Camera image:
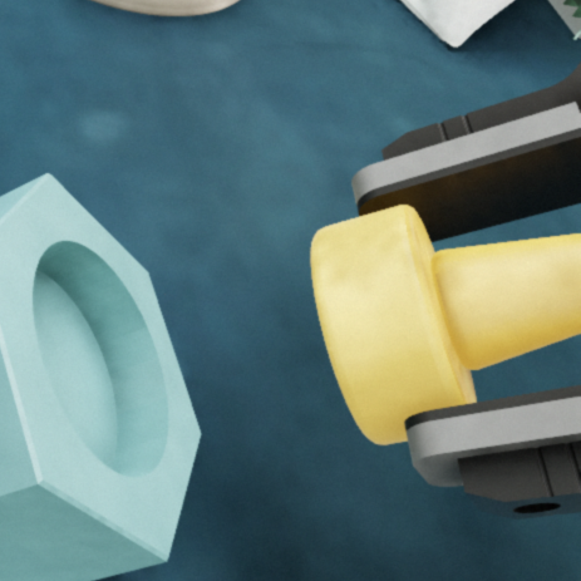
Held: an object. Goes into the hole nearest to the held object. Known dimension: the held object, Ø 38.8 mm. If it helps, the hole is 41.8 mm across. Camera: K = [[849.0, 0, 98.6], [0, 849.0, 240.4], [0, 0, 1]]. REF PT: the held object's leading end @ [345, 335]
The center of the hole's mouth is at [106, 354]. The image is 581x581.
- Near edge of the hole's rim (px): [45, 371]
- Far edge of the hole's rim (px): [153, 341]
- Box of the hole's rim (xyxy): [33, 241, 168, 476]
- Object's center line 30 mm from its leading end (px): [528, 293]
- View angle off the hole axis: 64 degrees
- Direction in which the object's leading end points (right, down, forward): [-0.87, 0.27, 0.42]
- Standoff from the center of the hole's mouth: 34 mm
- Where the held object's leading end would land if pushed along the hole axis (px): [177, 393]
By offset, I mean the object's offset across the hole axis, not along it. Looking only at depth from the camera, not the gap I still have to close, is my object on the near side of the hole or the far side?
It's on the far side.
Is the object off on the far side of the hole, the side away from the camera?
Yes
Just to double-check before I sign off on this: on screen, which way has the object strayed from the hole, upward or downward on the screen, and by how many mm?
Downward, 11 mm
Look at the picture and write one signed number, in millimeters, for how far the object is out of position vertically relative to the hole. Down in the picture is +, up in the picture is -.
+11 mm
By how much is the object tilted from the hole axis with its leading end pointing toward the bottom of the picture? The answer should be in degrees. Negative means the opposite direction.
-6
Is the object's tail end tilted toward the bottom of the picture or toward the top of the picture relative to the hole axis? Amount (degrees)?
Down, 6 degrees
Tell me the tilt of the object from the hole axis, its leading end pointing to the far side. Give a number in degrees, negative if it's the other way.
0
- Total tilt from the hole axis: 6 degrees
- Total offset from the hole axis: 26 mm
